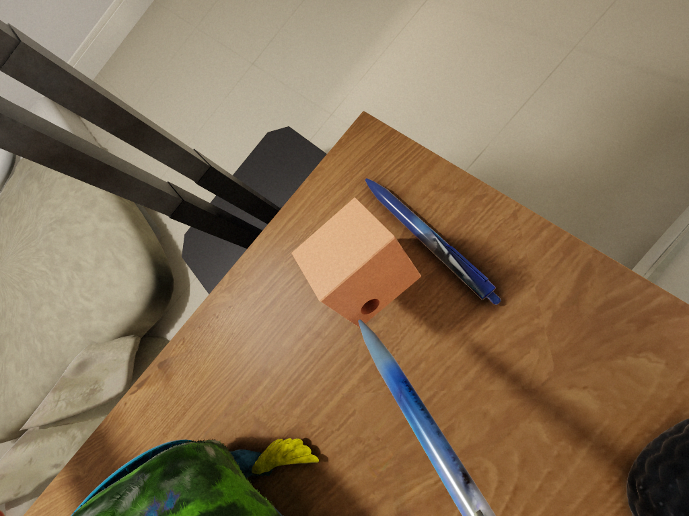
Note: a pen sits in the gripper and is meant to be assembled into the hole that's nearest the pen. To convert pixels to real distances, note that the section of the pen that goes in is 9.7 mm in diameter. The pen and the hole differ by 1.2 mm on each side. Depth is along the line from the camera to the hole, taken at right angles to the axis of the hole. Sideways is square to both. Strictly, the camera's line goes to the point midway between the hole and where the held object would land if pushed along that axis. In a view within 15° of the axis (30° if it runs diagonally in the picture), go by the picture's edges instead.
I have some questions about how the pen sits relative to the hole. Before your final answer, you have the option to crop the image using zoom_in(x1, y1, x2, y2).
zoom_in(290, 270, 400, 380)
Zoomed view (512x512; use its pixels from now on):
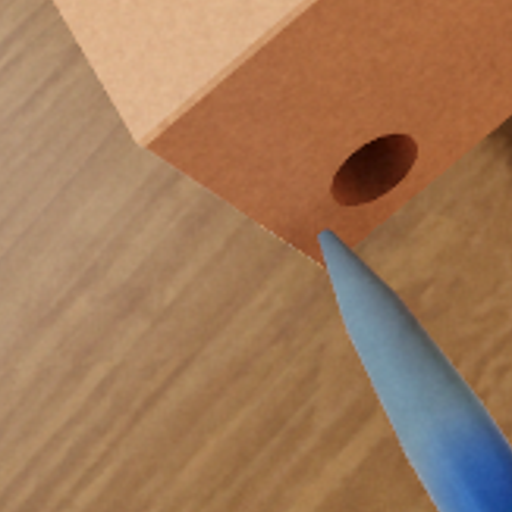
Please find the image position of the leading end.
(325, 235)
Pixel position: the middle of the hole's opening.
(374, 170)
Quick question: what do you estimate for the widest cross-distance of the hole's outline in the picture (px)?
101
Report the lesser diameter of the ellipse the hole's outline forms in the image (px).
53
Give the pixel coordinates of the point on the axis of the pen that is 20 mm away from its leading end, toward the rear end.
(402, 361)
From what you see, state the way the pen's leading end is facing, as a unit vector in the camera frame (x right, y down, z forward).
[-0.39, -0.55, 0.74]
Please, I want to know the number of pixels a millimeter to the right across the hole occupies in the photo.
8.2
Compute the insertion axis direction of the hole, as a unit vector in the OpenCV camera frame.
[-0.46, -0.60, 0.66]
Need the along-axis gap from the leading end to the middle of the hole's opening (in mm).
2.7
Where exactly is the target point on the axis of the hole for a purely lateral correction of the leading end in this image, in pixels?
(386, 185)
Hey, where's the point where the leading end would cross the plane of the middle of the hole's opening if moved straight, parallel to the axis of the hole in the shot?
(314, 219)
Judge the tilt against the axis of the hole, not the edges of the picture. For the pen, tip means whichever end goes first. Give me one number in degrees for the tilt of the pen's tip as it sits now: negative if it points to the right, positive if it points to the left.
-2°
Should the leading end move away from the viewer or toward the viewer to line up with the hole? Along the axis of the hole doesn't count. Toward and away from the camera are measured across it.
Toward
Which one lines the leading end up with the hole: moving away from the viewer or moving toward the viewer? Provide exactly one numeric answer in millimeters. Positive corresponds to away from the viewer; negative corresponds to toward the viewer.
-1.3
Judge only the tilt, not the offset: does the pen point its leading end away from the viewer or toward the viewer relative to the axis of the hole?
Away
